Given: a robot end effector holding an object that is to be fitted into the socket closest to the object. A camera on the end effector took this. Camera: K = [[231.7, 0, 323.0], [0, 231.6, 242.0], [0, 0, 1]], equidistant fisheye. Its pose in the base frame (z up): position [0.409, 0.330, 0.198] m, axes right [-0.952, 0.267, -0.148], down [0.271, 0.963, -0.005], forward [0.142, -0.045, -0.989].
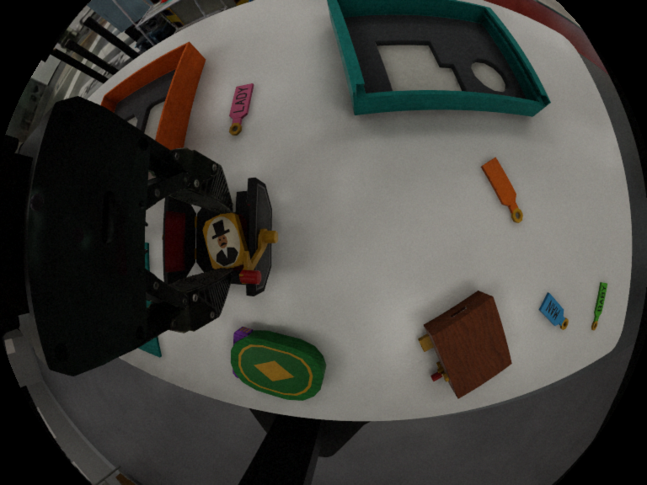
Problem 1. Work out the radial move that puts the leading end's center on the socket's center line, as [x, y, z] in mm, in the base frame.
[2.2, -0.2, 0.0]

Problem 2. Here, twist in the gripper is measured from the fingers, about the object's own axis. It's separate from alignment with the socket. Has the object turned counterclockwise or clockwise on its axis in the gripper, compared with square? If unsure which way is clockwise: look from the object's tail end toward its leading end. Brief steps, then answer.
Across its leading end, its midline runs from [220, 216] to [234, 267]
Square in the fingers, that would run from [227, 214] to [227, 268]
So it's rolled about 20° counterclockwise
Final answer: Counterclockwise

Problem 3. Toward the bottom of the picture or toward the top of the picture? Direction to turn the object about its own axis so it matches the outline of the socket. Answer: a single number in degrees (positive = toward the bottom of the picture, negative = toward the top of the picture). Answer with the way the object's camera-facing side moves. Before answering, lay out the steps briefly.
Across its leading end, its midline runs from [220, 216] to [234, 267]
Matched to the socket, that would run from [227, 214] to [227, 268]
So it's rolled about 19° toward the top of the picture
Final answer: 19

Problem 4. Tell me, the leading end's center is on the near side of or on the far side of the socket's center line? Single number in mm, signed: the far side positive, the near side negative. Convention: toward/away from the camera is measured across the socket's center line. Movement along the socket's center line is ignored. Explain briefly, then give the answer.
Leading end at [226, 241], socket at [227, 242]
Gap along the axis ≈ 3.5 mm
Pushed straight in, it lands at [228, 241]
Its miss has a component of 2.0 px to the near side
Scale that way ≈ 0.91 px/mm
Offset = 2.0 / 0.91 = 2.2 mm
Final answer: -2.2

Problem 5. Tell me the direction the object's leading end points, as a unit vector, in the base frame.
[-0.02, 0.01, -1.00]

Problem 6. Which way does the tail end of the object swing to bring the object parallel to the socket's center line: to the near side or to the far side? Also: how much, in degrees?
Near side, 1°

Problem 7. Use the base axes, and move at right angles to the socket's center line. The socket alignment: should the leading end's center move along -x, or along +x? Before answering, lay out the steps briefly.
Move toward the bottom of the picture ≈ 0.4 mm, along [0.28, 0.96, 0.00]
Move to the far side ≈ 2.2 mm, along [0.96, -0.28, 0.00]
x: 0.4 × 0.28 + 2.2 × 0.96 = 2.2 mm
Final answer: +x
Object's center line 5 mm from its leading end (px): [223, 241]
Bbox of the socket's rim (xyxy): [209, 214, 246, 270]
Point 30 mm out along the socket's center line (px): [207, 241]
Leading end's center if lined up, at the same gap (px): [224, 242]
